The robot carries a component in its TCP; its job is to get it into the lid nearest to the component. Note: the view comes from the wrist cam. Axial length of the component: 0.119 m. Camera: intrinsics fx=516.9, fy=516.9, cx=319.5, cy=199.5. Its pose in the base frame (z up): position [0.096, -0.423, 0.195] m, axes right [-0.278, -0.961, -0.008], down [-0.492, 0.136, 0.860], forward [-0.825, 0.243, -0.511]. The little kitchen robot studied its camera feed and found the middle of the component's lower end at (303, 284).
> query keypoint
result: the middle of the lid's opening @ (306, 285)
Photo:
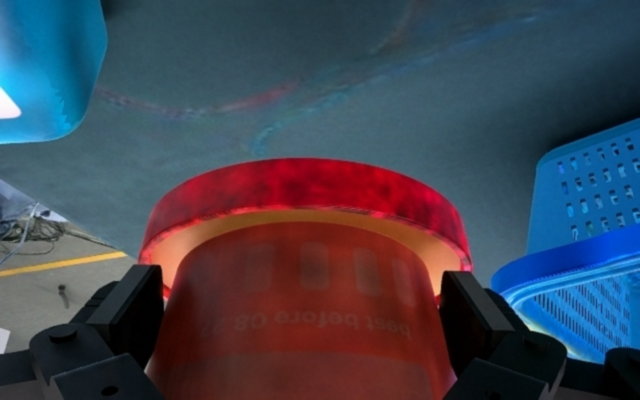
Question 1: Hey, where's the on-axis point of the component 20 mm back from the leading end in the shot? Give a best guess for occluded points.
(302, 342)

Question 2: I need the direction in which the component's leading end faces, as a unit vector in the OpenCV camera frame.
[-0.01, -0.83, 0.56]

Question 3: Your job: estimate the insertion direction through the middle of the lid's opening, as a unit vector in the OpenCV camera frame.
[0.01, -0.86, 0.51]

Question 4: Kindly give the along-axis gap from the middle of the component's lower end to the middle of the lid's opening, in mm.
3.2

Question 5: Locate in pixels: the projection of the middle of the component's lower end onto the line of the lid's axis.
(305, 294)

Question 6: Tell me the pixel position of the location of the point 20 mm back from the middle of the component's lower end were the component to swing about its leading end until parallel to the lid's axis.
(301, 343)

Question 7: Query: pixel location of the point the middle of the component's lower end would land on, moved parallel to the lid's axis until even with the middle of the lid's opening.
(303, 275)

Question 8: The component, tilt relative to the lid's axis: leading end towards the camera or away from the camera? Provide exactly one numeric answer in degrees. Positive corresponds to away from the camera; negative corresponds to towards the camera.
4

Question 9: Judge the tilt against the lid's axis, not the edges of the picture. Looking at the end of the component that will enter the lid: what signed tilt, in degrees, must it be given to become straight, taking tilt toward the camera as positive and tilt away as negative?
4°

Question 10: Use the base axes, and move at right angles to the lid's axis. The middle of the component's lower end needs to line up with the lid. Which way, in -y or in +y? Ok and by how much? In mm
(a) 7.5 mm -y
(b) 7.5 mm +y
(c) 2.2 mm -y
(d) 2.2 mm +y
d

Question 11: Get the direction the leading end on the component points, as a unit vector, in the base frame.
[-0.06, 0.03, -1.00]

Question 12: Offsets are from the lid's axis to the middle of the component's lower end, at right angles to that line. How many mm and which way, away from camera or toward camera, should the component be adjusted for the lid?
9.9 mm away from the camera.

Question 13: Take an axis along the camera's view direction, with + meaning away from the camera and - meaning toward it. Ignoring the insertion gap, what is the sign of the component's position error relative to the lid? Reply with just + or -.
-

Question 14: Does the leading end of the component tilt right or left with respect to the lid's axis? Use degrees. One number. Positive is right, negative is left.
-1
